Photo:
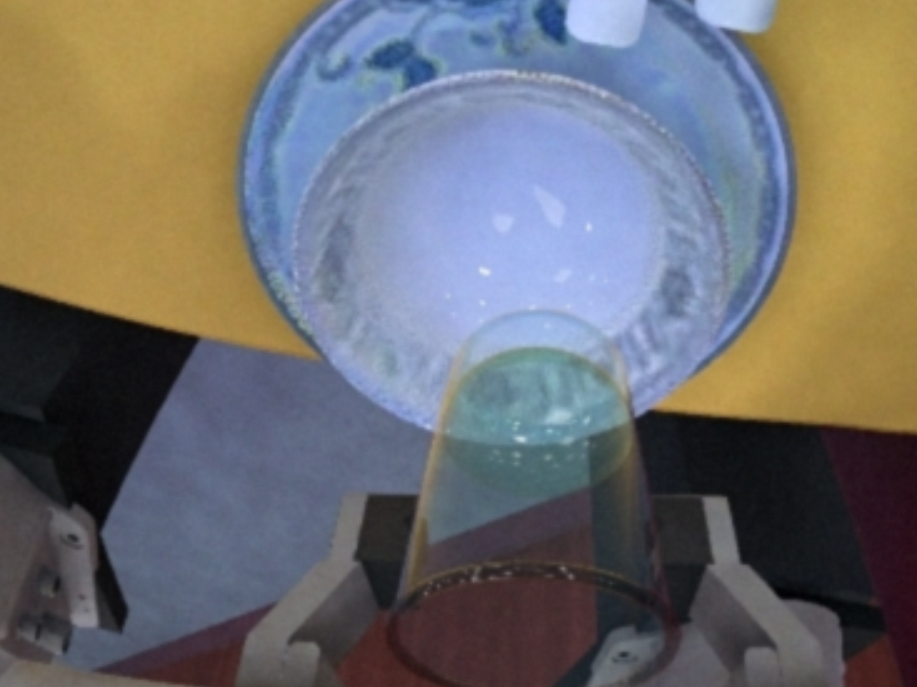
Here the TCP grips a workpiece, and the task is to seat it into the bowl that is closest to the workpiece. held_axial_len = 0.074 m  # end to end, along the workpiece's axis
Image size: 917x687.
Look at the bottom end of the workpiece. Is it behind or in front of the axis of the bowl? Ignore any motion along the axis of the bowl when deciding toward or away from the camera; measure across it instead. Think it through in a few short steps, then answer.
Leading end at (538, 373), bowl at (509, 292)
Gap along the axis ≈ 18.8 mm
Pushed straight in, it lands at (539, 328)
Its miss has a component of 34.6 px away from the viewer
Scale that way ≈ 3.16 px/mm
Offset = 34.6 / 3.16 = 10.9 mm
=> Behind

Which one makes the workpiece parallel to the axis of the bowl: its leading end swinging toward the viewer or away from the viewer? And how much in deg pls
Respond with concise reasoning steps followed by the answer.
If it were straight, the workpiece would be seen about 40° from end-on
It's seen about 40° from end-on
Its back end leans 40 - 40 = 0°
=> 0°

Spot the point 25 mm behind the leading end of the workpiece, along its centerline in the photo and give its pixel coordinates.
(536, 447)

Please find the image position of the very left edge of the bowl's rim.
(300, 291)

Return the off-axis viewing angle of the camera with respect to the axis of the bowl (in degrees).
33
